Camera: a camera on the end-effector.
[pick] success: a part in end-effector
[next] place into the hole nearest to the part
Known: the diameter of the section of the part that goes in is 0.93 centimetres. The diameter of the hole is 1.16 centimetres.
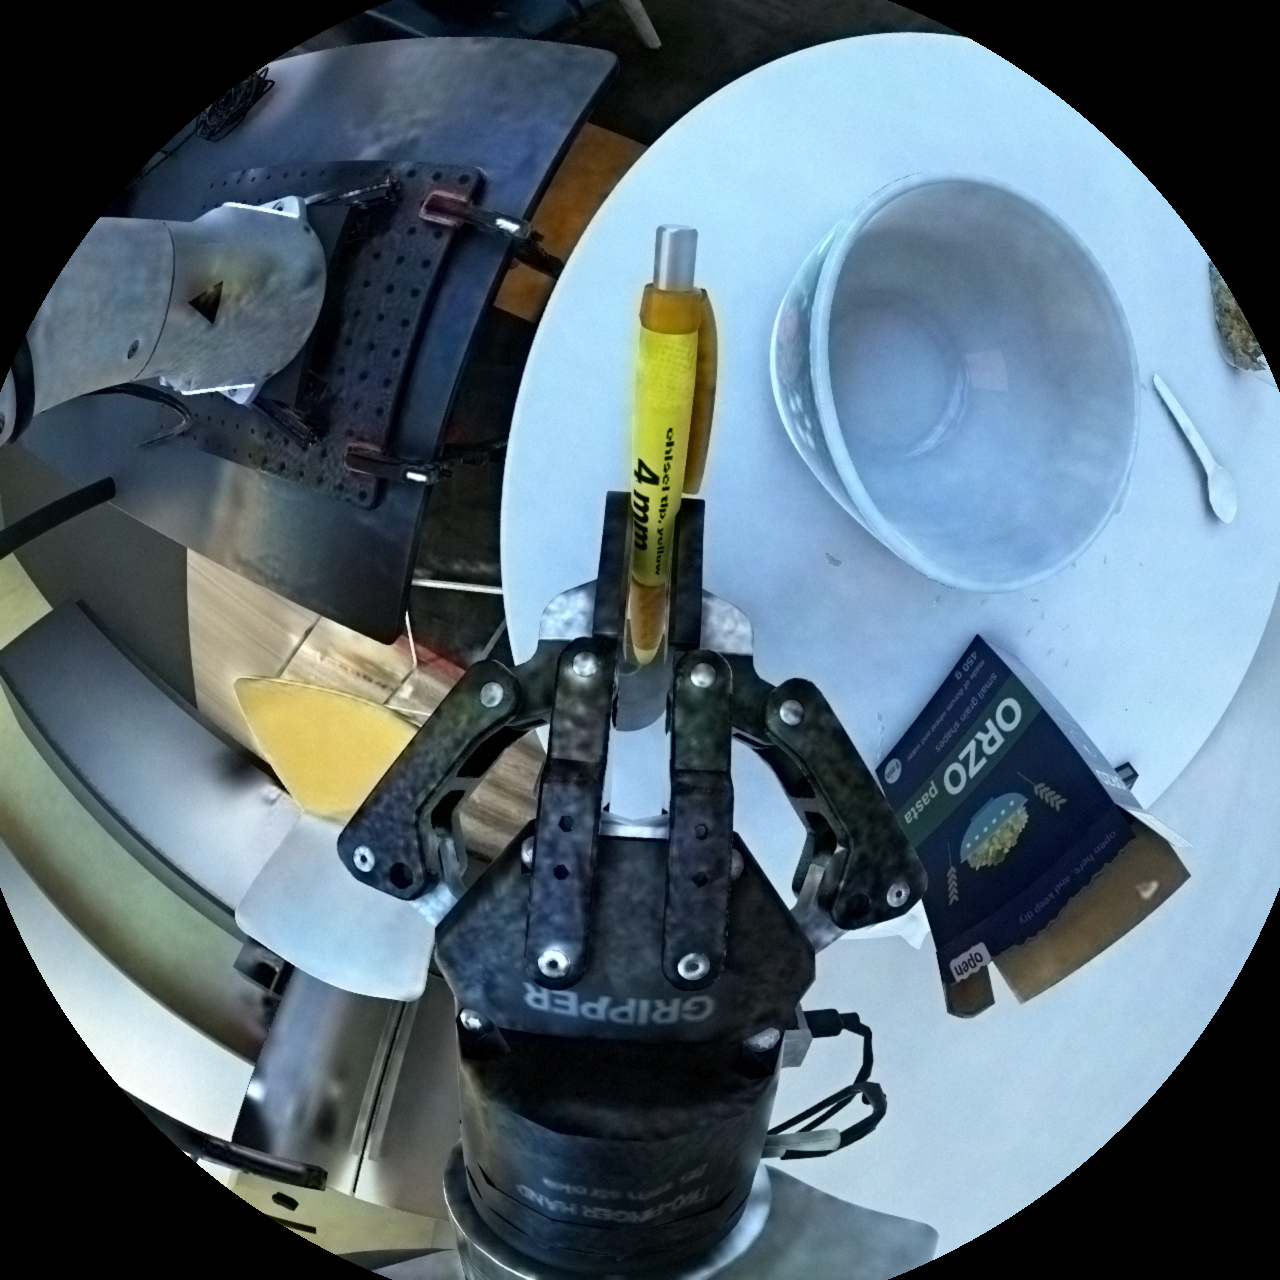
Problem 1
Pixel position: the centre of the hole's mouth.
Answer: (625, 659)
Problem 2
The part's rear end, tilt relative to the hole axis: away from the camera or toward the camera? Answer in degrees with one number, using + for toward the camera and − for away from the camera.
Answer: 0
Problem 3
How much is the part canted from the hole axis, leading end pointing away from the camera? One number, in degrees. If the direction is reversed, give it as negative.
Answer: 0
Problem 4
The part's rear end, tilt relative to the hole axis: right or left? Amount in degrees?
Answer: 1° right
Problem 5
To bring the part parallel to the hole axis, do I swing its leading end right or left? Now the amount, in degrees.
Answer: 1° right
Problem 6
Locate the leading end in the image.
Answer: (644, 658)
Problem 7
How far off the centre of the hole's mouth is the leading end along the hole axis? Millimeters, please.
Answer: 1.4 mm
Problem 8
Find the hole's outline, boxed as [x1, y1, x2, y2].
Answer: [609, 646, 640, 673]
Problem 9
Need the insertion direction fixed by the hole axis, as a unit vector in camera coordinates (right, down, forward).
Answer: [-0.01, 0.52, 0.86]
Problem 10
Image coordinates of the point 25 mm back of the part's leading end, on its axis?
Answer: (647, 621)
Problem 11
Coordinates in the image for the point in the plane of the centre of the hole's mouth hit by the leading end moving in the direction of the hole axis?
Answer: (644, 660)
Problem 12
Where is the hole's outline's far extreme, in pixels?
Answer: (625, 645)
